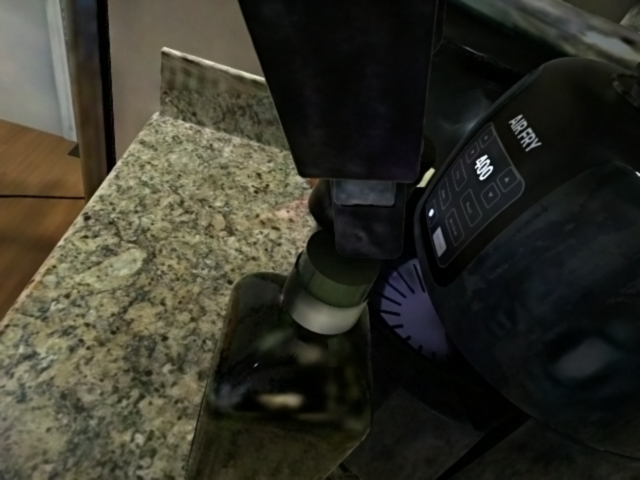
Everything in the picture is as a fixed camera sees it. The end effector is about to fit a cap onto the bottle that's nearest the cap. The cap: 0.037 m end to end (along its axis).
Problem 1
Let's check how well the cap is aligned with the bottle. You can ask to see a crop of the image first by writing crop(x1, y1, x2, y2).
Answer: crop(260, 130, 440, 310)
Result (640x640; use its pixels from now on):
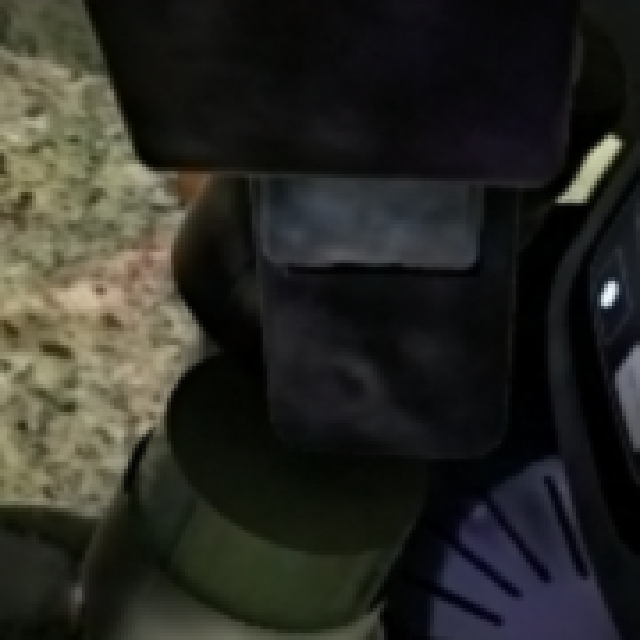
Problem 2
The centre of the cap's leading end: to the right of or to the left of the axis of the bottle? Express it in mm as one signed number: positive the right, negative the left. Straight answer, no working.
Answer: -5.7
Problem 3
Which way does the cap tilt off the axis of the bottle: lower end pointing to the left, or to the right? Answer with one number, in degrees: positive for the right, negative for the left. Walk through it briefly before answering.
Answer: Lower end at (305, 299)
10 mm back along its center line: (348, 231)
If it were straight, that would be at (338, 227)
The difference has a component of 10.5 px to the right
At about 9.88 px/mm, that's 10.5 / 9.88 = 1.1 mm
Its top leans asin(1.1 / 10) = 6° that way, so its lower end points to the left
=> -6
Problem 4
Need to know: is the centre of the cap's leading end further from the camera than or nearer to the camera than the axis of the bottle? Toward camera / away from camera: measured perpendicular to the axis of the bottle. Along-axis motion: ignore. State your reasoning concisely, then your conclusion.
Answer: Lower end at (305, 299), bottle at (298, 445)
Gap along the axis ≈ 4.5 mm
Pushed straight on, it lands at (292, 330)
Its miss has a component of 101.8 px further from the camera
Scale that way ≈ 6.26 px/mm
Offset = 101.8 / 6.26 = 16.3 mm
=> Further
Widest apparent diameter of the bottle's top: 278 px
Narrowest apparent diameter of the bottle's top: 187 px
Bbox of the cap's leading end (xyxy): [170, 201, 434, 410]
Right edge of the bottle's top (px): (425, 505)
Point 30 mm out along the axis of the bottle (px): (412, 213)
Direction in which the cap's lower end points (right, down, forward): [-0.39, 0.66, 0.64]
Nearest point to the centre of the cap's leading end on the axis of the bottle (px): (313, 415)
